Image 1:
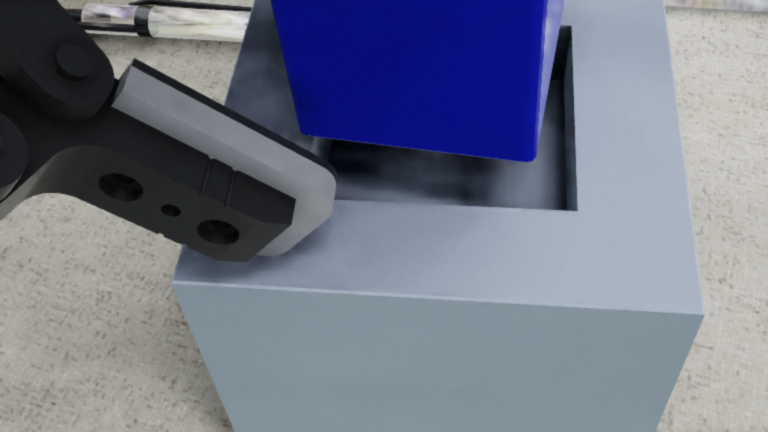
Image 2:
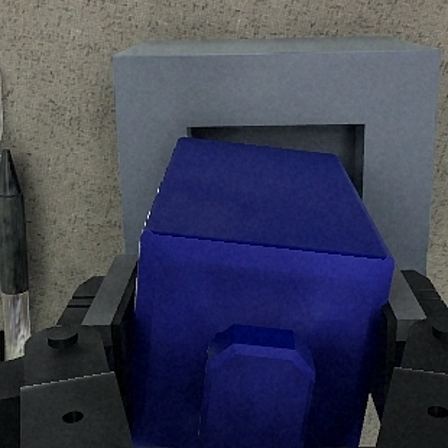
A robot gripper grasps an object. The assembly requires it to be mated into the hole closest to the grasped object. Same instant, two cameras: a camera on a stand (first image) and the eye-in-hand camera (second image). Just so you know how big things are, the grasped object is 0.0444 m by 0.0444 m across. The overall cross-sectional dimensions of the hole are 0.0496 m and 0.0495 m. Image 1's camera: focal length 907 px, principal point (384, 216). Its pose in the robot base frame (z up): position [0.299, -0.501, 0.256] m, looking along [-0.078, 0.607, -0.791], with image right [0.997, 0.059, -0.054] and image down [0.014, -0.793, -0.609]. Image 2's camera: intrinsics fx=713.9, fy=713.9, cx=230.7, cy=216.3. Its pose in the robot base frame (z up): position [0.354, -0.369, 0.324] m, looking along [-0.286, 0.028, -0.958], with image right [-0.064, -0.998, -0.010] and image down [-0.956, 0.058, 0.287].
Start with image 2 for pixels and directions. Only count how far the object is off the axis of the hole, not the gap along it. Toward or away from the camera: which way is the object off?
Away from the camera
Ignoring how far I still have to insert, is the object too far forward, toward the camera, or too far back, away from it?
It's too far back.
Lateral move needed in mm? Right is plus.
8.0 mm
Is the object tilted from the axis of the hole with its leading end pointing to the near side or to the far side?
Near side
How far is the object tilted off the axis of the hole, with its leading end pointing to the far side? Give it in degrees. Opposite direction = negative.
-1.7
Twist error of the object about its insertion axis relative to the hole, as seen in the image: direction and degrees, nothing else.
clockwise 7.7°
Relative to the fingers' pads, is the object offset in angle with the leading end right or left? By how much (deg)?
0.6 deg left
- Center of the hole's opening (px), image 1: (445, 106)
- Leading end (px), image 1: (437, 68)
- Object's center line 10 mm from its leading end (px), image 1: (435, 29)
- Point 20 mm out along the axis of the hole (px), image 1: (445, 26)
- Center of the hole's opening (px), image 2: (275, 210)
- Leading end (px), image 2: (248, 220)
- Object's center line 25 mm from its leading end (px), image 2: (249, 253)
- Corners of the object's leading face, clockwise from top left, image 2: (177, 135), (338, 153), (314, 300), (164, 283)
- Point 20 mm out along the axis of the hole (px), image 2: (279, 232)
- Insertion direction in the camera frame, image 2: [0.01, -0.29, 0.96]
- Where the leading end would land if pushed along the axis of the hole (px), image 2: (248, 218)
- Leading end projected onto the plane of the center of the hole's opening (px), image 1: (437, 77)
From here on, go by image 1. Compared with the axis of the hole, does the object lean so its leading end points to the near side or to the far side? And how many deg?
0.3 deg to the near side
